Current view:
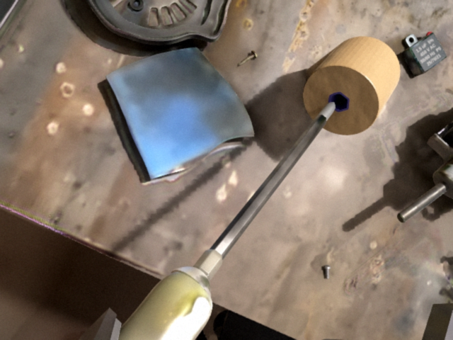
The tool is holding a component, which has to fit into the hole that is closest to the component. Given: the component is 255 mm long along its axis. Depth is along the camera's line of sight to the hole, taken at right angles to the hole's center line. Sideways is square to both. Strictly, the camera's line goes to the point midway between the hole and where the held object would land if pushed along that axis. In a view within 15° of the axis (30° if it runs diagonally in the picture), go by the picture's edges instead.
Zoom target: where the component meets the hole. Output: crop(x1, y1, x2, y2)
crop(260, 70, 360, 170)
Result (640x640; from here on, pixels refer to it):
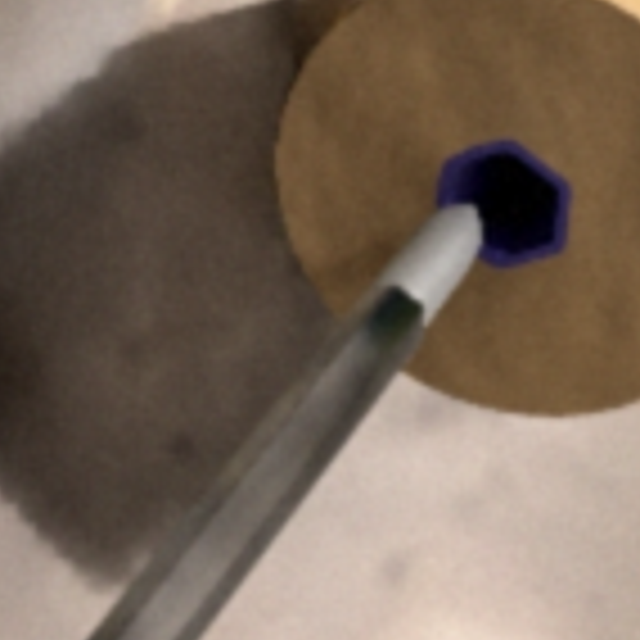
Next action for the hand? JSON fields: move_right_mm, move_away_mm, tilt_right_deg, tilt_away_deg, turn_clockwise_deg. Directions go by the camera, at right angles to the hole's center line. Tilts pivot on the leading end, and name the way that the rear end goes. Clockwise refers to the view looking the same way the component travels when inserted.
{"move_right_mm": 2.2, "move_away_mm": -2.6, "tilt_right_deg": 0, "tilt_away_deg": 1, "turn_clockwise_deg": 0}
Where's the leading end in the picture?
(471, 210)
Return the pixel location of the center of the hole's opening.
(504, 205)
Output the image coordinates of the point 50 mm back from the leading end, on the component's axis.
(255, 488)
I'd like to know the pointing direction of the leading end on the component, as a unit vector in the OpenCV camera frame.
[0.54, -0.58, 0.61]
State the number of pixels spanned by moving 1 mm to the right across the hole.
10.4
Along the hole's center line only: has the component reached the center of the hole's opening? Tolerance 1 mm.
yes
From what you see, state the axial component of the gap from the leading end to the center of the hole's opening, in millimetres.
0 mm
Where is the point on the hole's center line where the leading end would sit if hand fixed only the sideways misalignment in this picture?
(503, 205)
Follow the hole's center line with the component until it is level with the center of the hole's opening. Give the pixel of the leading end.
(471, 209)
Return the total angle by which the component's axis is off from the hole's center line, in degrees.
1°
